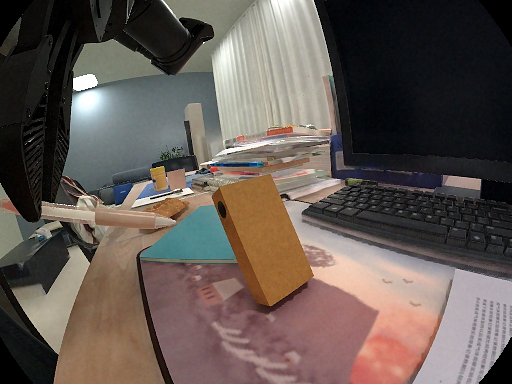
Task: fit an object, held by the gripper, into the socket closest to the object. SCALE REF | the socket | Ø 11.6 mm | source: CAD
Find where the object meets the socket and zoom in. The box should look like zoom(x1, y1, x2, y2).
zoom(130, 110, 270, 250)
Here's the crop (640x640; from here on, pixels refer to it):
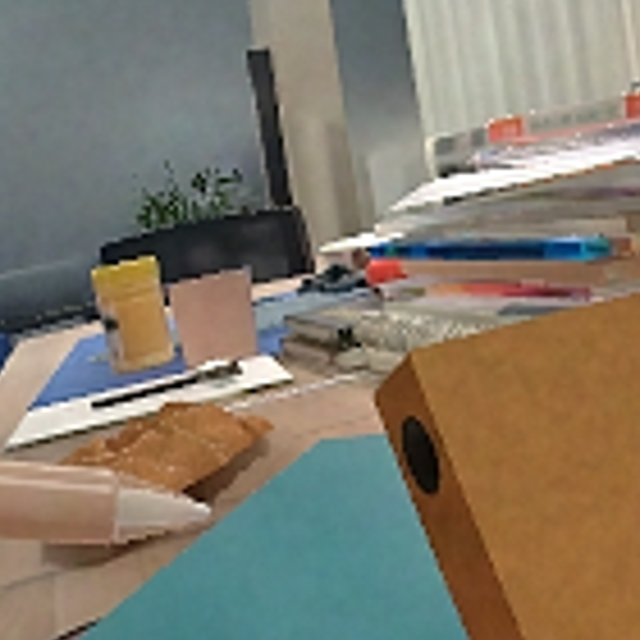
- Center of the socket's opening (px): [420, 456]
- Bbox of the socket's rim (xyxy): [403, 421, 438, 491]
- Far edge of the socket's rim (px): [407, 460]
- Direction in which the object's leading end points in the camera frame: [0.83, 0.09, 0.54]
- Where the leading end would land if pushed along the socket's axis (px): [429, 442]

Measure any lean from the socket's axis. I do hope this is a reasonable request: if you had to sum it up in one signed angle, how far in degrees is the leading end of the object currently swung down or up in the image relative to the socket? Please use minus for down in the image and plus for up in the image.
-19°

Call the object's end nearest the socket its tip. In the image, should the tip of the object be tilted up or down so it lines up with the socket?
up

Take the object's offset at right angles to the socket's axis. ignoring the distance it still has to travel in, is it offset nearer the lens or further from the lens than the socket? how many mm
nearer the lens, 5.2 mm

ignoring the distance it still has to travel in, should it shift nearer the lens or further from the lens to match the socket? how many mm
further from the lens, 5.2 mm
